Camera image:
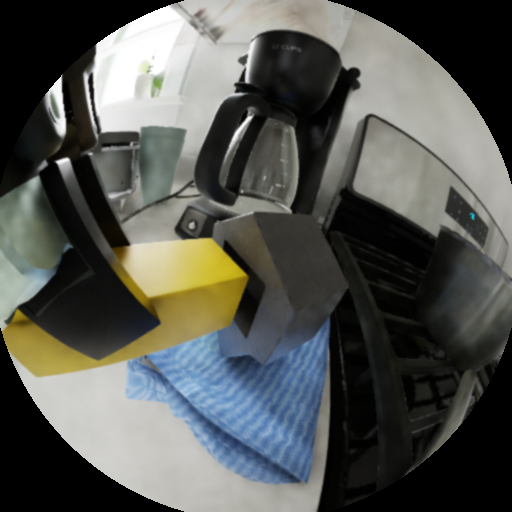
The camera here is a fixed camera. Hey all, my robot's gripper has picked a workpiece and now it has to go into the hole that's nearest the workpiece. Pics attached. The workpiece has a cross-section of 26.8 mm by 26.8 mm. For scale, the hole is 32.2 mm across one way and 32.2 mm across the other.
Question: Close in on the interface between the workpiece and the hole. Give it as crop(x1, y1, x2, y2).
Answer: crop(100, 200, 310, 410)
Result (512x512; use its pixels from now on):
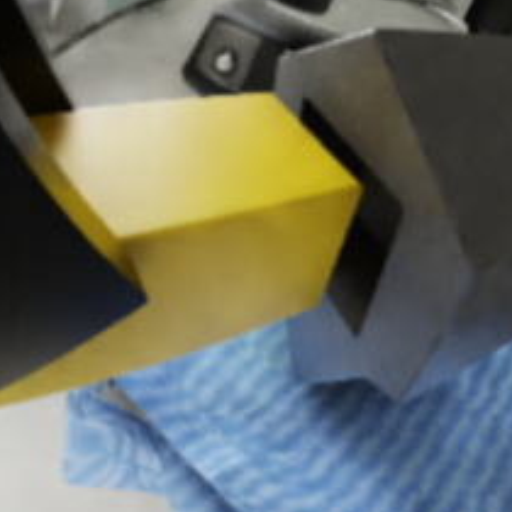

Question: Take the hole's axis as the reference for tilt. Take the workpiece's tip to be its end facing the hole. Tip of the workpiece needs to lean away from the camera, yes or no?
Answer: No

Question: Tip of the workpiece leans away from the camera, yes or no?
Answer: Yes

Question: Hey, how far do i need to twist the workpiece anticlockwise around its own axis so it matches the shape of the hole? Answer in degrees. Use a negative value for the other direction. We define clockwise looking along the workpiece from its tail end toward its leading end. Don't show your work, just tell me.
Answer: +2

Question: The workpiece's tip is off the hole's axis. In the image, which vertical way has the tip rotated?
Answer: Up

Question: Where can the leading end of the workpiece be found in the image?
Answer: (295, 199)

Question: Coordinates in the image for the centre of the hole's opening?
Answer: (329, 218)

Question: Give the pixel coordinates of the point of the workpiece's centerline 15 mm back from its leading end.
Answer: (213, 218)

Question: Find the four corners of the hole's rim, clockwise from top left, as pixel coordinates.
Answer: (303, 93), (405, 207), (357, 340), (283, 224)

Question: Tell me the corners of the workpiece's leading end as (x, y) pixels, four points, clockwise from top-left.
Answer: (272, 89), (367, 186), (321, 306), (247, 207)

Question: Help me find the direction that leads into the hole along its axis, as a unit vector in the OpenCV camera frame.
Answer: [0.82, -0.11, 0.57]

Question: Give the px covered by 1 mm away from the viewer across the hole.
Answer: 2.5

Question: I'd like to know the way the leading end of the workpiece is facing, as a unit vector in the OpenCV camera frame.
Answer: [0.72, -0.11, 0.69]

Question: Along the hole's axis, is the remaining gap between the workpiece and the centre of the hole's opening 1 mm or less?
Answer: No

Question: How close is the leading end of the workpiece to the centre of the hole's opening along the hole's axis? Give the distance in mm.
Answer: 5.9 mm

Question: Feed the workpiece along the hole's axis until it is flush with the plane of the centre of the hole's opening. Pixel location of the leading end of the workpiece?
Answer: (326, 193)

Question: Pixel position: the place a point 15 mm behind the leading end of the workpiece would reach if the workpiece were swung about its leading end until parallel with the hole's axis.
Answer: (208, 215)

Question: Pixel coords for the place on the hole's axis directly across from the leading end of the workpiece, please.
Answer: (298, 225)
